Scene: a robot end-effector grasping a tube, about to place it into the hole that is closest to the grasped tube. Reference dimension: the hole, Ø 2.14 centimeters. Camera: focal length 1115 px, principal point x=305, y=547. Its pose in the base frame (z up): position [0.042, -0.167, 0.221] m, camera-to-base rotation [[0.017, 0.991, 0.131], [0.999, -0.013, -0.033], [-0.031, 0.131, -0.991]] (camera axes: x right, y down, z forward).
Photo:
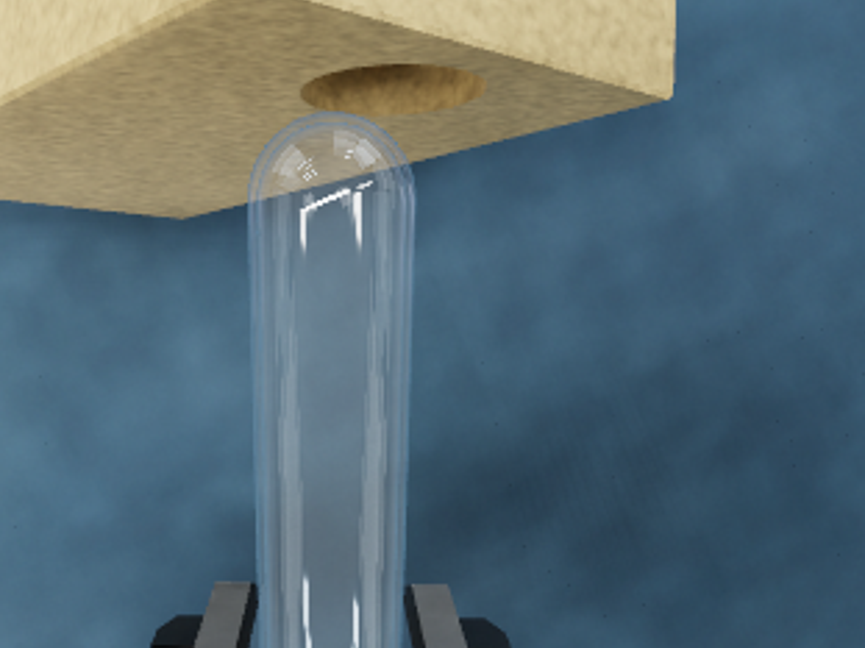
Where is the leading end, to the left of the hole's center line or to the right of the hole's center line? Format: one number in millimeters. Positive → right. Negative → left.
-7
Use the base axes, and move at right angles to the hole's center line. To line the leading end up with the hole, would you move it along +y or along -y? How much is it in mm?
+y, 7 mm
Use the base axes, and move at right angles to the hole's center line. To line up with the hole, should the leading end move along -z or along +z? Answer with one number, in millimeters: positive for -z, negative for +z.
4
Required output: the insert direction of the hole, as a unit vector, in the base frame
[-1.00, 0.00, 0.00]
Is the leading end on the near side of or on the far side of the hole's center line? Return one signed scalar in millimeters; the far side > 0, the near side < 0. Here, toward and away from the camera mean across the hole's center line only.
-4
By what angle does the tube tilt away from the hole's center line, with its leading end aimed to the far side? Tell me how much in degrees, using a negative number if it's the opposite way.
-16
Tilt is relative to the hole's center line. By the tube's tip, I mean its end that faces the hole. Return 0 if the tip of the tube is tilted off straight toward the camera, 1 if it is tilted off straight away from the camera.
0
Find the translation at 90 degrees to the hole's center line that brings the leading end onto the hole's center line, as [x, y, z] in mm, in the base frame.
[0.0, 7.0, -4.0]
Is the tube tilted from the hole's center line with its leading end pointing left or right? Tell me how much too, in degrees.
Right, 1 degree
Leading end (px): x=331, y=111
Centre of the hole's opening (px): x=392, y=91
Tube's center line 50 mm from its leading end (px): x=330, y=524
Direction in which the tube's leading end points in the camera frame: [-0.01, -0.92, -0.40]
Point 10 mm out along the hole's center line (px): x=393, y=181
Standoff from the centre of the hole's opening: 3 mm
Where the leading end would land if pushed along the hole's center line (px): x=331, y=83
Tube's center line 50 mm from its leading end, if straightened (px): x=337, y=554
